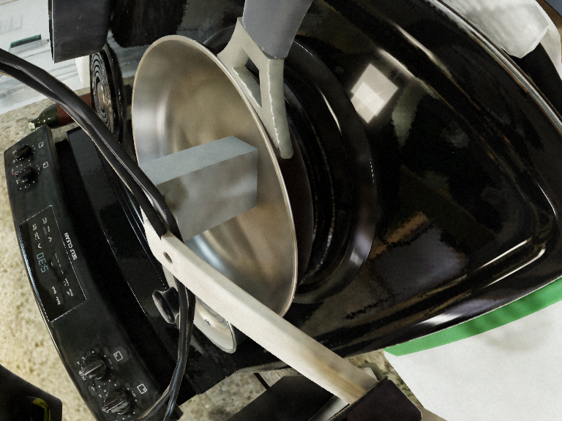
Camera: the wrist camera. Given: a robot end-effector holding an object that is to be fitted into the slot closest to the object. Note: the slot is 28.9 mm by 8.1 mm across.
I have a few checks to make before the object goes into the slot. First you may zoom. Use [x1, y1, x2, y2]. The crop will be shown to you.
[60, 130, 320, 390]
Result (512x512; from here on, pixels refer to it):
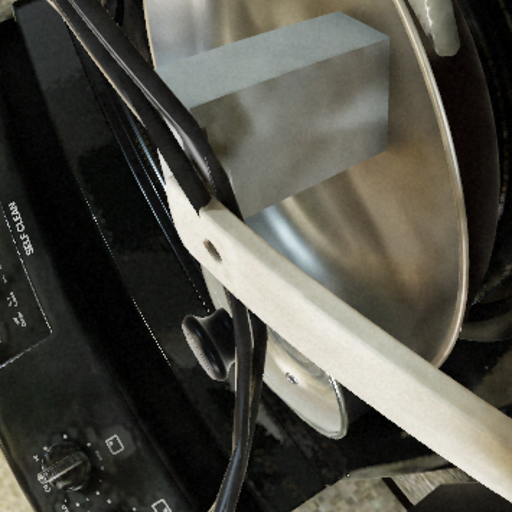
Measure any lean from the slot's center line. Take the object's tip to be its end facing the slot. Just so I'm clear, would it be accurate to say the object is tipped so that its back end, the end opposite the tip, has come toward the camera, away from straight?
No
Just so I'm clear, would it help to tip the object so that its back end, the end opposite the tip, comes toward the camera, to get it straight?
Yes
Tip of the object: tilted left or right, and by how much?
Left by 6°
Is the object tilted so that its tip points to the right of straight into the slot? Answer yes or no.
no
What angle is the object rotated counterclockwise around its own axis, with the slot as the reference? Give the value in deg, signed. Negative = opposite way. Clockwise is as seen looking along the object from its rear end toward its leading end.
1
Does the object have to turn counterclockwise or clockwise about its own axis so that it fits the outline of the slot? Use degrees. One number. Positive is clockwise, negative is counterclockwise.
1
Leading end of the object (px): (177, 203)
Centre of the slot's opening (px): (216, 168)
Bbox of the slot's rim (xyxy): [195, 119, 235, 212]
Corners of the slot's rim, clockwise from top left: (195, 130), (221, 119), (235, 201), (212, 212)
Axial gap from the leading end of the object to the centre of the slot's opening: 1.2 mm
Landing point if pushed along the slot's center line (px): (175, 201)
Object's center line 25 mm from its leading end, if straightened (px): (217, 255)
